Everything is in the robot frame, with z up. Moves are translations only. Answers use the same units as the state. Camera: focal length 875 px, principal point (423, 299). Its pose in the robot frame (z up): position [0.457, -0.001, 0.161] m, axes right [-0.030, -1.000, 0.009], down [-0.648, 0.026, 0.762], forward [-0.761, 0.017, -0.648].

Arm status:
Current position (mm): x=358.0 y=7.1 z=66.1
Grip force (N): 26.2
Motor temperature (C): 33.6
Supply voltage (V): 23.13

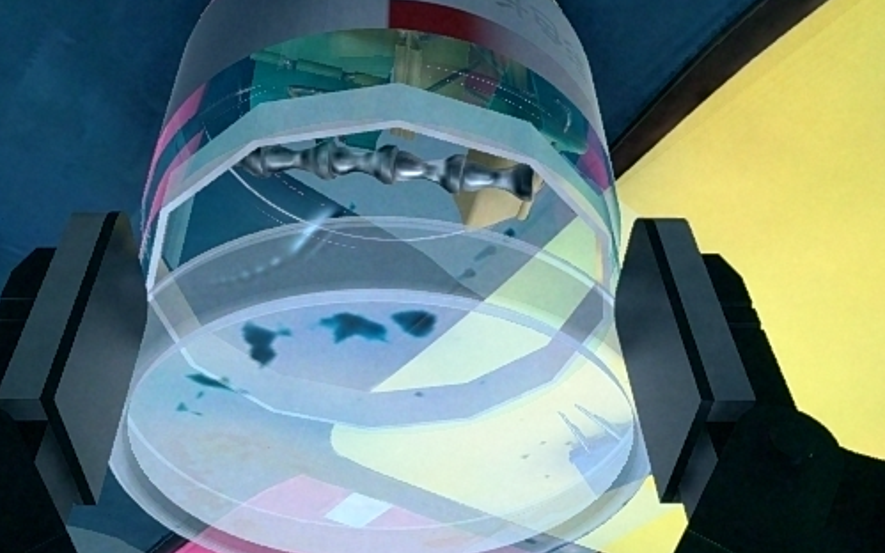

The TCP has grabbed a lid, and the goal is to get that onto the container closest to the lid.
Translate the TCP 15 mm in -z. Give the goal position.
x=358.0 y=7.1 z=51.1
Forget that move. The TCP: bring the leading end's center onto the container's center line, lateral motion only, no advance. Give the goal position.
x=364.9 y=7.2 z=66.1
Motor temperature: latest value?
33.6 C
